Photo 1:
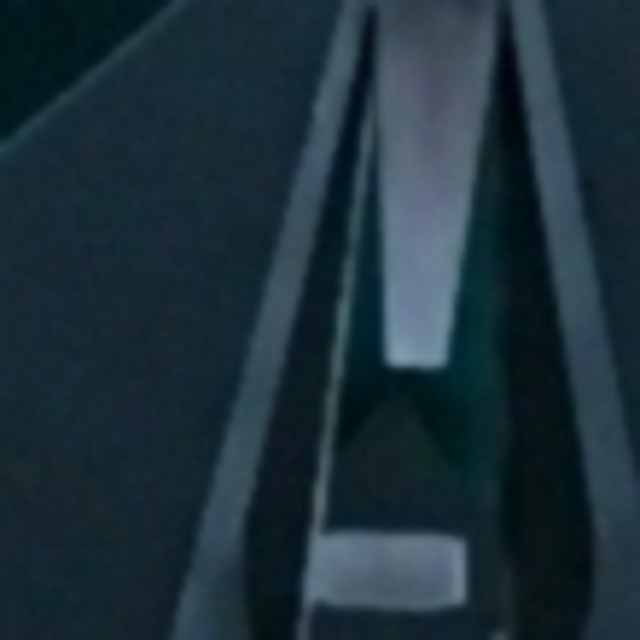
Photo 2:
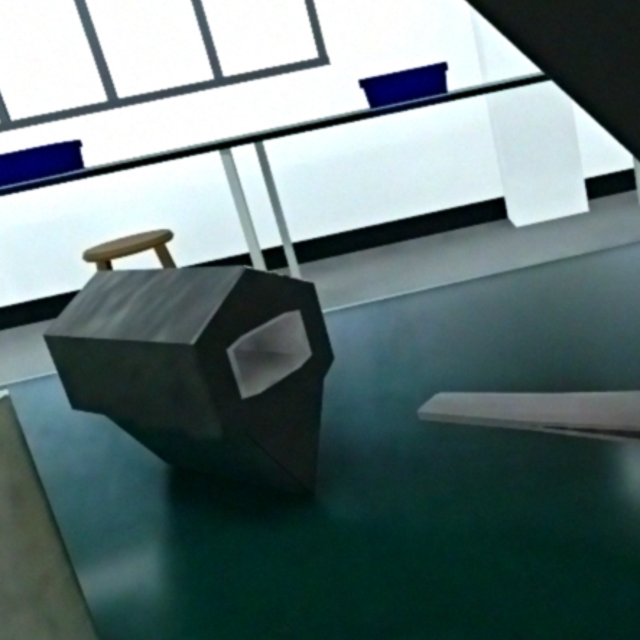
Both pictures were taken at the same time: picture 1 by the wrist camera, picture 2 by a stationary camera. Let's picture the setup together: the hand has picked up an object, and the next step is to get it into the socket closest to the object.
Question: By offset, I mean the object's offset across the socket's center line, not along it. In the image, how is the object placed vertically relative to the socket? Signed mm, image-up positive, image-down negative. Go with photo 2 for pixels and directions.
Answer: -6 mm
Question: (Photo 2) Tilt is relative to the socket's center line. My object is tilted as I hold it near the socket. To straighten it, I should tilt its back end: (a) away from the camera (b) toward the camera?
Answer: a
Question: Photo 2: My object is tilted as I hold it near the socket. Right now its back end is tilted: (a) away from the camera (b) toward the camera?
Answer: b
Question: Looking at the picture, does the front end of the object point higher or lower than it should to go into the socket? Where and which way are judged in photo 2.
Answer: lower
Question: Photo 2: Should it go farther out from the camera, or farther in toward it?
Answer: Farther out from the camera, 1 mm.
